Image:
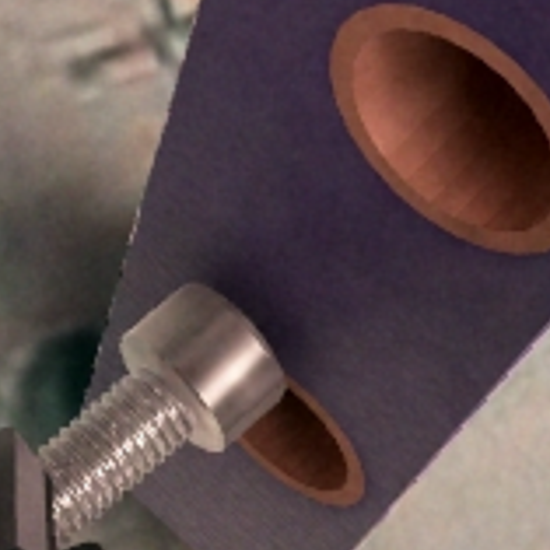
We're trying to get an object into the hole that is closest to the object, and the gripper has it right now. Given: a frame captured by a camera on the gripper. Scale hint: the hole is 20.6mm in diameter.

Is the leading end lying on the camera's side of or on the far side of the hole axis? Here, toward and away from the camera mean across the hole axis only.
camera's side

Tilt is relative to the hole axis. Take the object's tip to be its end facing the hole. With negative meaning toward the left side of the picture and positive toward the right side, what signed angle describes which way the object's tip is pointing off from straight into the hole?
+4°

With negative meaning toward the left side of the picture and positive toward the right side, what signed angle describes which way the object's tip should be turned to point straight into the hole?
-4°

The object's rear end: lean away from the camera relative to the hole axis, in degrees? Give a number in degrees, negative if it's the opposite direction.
6

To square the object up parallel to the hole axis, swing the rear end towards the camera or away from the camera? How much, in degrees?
towards, 6°

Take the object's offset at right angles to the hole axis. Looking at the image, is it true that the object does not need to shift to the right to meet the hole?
No

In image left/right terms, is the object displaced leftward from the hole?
Yes
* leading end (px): (236, 338)
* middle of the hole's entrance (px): (278, 426)
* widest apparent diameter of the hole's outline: 176 px
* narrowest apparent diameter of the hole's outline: 69 px
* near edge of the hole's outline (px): (305, 402)
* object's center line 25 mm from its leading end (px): (69, 482)
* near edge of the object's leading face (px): (251, 318)
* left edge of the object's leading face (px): (186, 282)
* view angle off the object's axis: 72°
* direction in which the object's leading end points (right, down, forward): [0.74, -0.62, 0.27]
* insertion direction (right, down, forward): [0.67, -0.65, 0.37]
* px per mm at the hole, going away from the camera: 3.3
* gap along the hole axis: 1.4 mm
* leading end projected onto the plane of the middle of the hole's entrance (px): (244, 330)
